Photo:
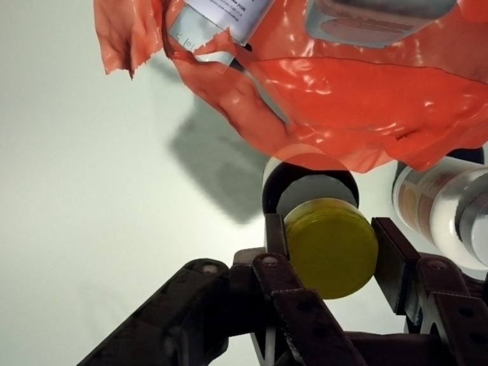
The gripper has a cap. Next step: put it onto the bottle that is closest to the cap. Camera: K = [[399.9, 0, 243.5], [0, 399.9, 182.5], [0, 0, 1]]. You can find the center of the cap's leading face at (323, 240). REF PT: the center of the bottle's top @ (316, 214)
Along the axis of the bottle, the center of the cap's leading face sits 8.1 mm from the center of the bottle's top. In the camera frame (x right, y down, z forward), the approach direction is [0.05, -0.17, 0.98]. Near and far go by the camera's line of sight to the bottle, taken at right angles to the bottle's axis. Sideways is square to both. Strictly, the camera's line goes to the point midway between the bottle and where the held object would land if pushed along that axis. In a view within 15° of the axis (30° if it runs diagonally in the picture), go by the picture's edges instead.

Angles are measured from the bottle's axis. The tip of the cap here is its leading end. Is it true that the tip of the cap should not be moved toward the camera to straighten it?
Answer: Yes
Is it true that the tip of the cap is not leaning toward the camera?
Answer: No
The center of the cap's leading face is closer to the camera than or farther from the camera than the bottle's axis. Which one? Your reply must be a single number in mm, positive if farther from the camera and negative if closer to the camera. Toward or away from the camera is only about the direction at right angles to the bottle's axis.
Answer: 9.4
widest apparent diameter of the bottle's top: 82 px
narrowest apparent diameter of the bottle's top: 78 px
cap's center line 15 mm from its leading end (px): (330, 259)
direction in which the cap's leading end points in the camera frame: [0.02, -0.35, 0.94]
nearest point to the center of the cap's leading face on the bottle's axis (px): (319, 219)
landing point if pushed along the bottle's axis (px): (320, 235)
